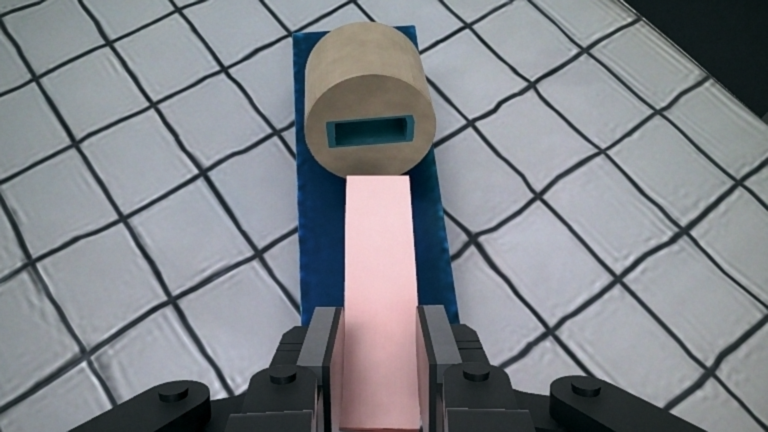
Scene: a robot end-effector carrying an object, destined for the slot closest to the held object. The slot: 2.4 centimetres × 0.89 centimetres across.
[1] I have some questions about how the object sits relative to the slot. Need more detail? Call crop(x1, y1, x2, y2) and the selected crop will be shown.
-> crop(230, 30, 580, 380)
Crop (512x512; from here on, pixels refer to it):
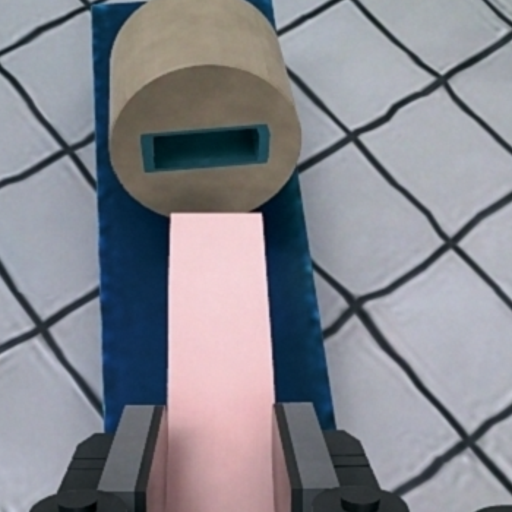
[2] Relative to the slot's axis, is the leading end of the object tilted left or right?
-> right
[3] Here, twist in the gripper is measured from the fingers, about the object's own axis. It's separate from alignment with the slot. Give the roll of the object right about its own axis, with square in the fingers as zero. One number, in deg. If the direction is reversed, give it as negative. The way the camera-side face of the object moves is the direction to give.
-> -1
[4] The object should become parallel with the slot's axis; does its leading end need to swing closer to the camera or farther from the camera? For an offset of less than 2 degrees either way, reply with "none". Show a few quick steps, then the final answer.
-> If it were straight, the object would be seen about 40° from end-on
It's seen about 56° from end-on
Its back end leans 56 - 40 = 16° farther from the camera, so its leading end points closer to the camera
Answer: farther
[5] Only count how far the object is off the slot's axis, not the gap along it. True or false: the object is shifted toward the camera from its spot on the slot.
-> False
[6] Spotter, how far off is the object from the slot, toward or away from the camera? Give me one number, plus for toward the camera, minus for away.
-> -2.3 mm
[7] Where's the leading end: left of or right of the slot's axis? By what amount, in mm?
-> right, 0.5 mm
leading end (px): [216, 217]
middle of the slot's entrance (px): [206, 148]
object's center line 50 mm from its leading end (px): [219, 448]
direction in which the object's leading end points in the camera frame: [-0.01, -0.86, 0.51]
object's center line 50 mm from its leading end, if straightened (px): [240, 407]
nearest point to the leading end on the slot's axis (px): [213, 208]
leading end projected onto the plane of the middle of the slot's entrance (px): [209, 156]
